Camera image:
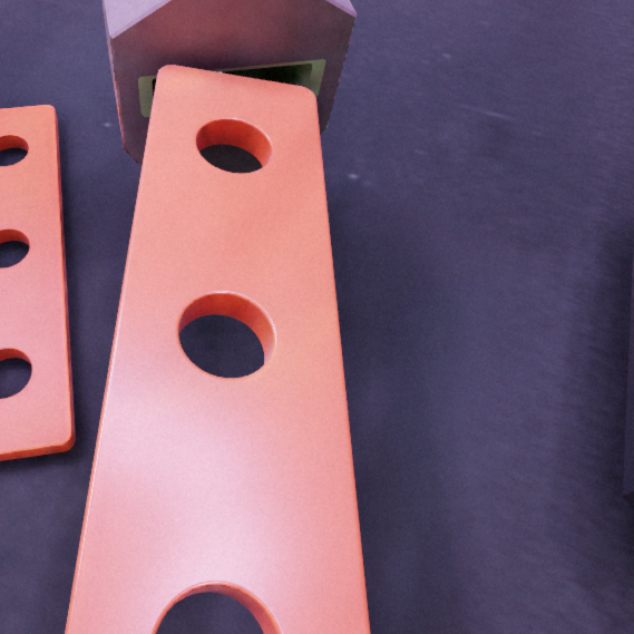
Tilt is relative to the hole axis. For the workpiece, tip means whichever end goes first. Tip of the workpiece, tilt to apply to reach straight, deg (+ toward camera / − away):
6°
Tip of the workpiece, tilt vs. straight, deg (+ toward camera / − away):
-6°
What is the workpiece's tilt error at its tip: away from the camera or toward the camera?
The tip is off by 6° away from the camera.
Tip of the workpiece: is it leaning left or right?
Right.
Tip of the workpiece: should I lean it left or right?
Left.
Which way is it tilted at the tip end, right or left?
right
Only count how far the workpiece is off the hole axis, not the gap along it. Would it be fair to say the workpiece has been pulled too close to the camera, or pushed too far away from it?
pulled
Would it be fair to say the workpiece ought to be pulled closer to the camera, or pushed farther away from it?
pushed
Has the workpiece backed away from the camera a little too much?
No
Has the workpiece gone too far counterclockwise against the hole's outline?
No
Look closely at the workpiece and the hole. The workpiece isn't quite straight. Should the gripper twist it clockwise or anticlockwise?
anticlockwise
